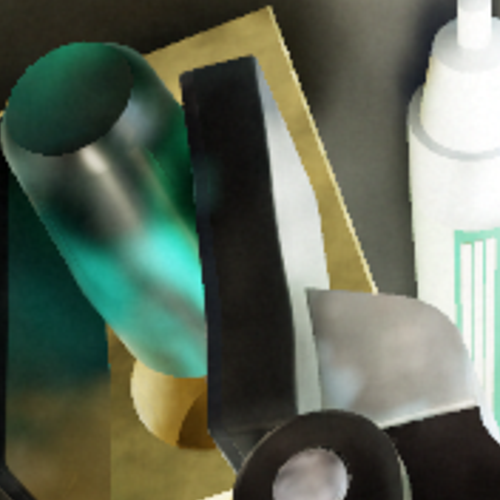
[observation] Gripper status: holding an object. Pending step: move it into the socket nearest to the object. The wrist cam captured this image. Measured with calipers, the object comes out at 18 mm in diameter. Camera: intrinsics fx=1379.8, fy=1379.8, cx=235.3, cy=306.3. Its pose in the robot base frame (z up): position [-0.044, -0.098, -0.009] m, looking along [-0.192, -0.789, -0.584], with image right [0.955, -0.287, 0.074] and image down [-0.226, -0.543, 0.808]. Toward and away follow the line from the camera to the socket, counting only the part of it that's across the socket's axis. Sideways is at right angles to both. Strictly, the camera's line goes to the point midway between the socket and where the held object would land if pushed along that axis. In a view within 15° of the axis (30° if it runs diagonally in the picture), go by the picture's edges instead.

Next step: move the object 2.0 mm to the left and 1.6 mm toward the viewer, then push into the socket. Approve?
Not yet. Swing the object's back end 3.7° to the right and 4.5° away from the viewer, pivoting on its leading end. Then make that move, and push it straight in.
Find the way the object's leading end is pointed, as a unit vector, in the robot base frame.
[0.03, -0.99, -0.10]
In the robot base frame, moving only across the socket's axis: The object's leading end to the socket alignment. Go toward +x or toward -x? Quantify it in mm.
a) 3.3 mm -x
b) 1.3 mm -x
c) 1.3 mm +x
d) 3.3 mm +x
b
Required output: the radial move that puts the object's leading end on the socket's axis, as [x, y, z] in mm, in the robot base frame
[-1.3, 0.0, 2.2]
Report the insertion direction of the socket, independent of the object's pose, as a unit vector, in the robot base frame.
[0.00, -1.00, 0.00]
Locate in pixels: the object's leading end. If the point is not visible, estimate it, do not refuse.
(200, 297)
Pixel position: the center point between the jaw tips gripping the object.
(138, 162)
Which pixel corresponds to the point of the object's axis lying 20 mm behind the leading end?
(125, 192)
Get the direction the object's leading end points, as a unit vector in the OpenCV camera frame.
[0.31, 0.46, 0.83]
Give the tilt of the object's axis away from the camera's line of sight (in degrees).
34.6
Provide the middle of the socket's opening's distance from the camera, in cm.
14.6 cm
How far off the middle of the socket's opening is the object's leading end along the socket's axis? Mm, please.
10.0 mm
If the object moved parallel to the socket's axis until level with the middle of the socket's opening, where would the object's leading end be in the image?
(229, 348)
